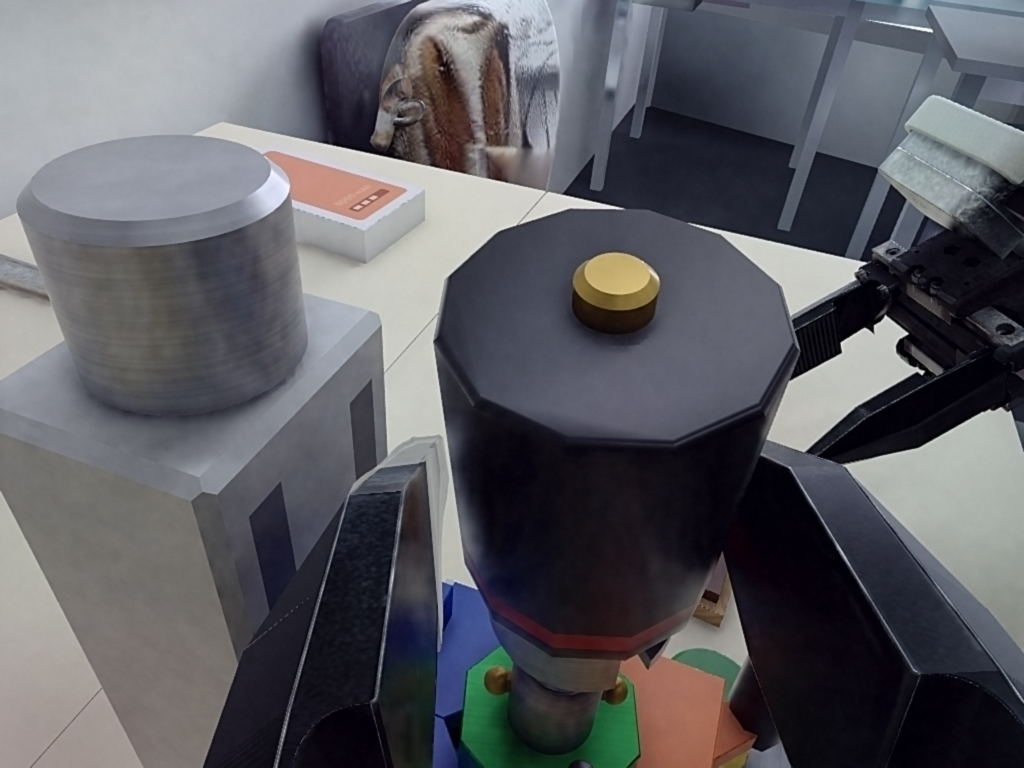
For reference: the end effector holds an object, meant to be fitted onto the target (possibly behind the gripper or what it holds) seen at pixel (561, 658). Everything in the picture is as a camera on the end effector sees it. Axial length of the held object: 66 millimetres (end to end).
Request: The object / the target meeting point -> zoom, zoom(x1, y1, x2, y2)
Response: zoom(380, 330, 780, 730)
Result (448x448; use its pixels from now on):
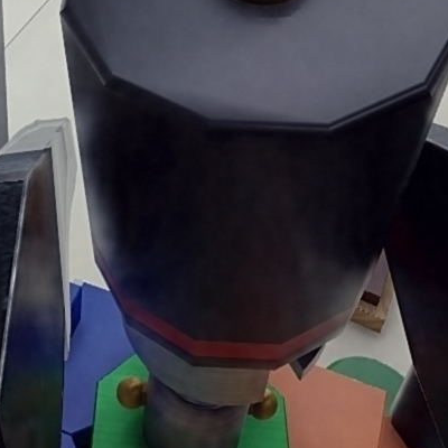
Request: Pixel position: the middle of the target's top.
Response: [203, 367]
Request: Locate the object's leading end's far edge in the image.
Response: [242, 209]
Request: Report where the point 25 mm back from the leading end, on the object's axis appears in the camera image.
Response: [235, 204]
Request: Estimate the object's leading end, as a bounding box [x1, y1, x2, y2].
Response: [120, 207, 331, 406]
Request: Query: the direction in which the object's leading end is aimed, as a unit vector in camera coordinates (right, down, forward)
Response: [0.02, 0.67, 0.74]
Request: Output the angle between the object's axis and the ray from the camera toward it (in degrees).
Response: 26
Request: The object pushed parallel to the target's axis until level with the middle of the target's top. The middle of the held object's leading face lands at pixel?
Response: [219, 325]
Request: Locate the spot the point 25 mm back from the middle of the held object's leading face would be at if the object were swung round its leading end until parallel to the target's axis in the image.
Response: [251, 175]
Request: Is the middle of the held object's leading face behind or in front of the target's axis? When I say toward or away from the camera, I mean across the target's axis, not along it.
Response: Behind
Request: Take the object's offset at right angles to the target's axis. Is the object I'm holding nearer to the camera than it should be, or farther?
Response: It's farther than it should be.
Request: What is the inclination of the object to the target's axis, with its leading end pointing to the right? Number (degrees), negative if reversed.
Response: 3
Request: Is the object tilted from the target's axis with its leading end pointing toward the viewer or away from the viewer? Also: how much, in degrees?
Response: 11° away
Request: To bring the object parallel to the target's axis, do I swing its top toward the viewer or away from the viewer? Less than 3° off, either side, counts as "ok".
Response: Away
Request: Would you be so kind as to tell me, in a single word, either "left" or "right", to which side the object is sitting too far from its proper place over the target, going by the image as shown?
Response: right
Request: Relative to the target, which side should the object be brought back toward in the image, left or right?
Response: Left
